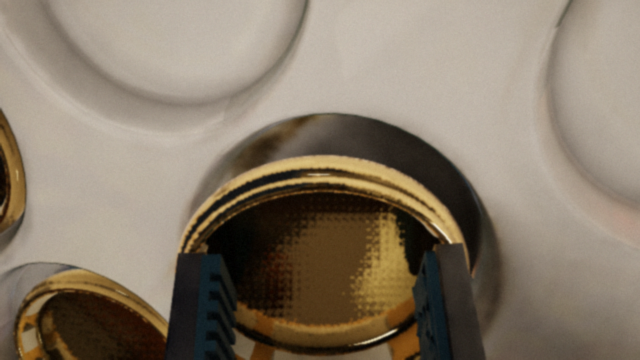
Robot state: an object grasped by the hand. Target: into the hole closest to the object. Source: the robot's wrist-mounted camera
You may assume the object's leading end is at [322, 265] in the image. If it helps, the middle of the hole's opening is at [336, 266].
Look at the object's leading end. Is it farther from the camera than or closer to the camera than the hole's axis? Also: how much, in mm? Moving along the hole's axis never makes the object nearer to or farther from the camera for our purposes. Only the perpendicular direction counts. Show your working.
Leading end at [322, 265], hole at [336, 266]
Gap along the axis ≈ 12.3 mm
Pushed straight in, it lands at [332, 238]
Its miss has a component of 24.6 px closer to the camera
Scale that way ≈ 3.17 px/mm
Offset = 24.6 / 3.17 = 7.8 mm
So: Closer, 7.8 mm
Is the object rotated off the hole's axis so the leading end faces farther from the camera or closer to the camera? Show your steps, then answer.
If it were straight, the object would be seen about 37° from end-on
It's seen about 44° from end-on
Its tail end leans 44 - 37 = 7° farther from the camera, so its leading end points closer to the camera
So: Closer
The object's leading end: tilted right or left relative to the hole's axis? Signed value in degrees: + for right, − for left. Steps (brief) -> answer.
Leading end at [322, 265]
10 mm back along its center line: [322, 297]
If it were straight, that would be at [312, 290]
The difference has a component of 11.5 px right
At about 4.45 px/mm, that's 11.5 / 4.45 = 2.6 mm
Its tail end leans asin(2.6 / 10) = 15° that way, so its leading end points left
So: -15
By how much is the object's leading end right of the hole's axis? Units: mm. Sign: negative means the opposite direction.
-3.3
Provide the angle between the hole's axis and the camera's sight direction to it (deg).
36°
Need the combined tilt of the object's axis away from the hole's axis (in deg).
16°
